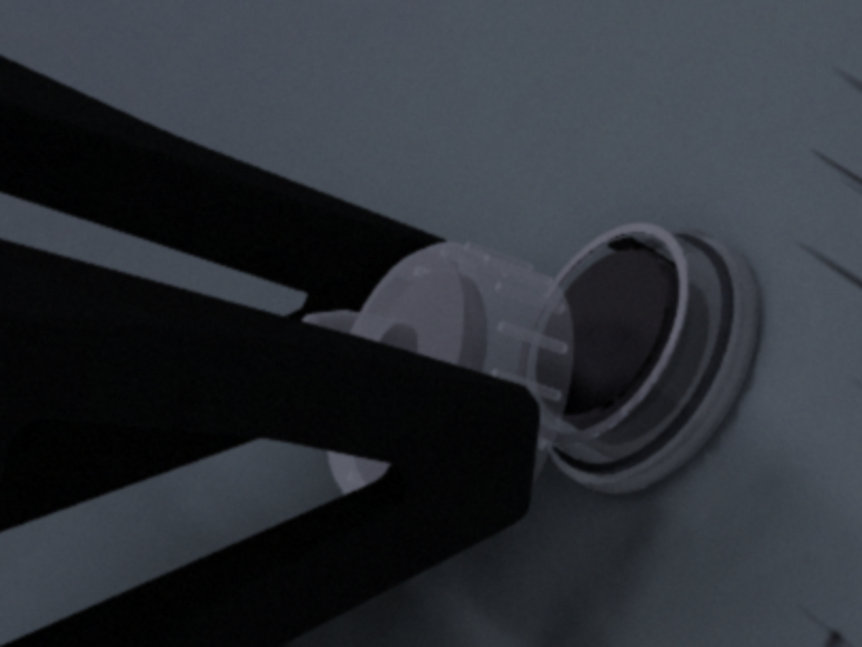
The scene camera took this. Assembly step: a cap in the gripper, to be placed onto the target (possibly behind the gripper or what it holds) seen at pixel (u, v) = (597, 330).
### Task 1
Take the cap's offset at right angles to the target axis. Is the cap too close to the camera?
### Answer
No.
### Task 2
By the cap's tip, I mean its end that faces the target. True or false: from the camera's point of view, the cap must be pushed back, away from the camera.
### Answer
False
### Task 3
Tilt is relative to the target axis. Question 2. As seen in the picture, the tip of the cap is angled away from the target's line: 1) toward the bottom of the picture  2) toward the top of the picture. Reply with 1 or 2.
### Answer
2
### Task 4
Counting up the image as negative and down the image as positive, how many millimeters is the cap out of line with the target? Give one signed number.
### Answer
+12.4 mm
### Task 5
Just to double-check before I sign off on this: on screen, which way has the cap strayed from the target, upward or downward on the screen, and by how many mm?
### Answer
Downward, 12.4 mm
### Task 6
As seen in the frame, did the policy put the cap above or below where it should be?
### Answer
Below
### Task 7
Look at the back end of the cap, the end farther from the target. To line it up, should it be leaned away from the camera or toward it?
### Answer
Toward it
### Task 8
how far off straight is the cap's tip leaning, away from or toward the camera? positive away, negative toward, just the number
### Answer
-6°
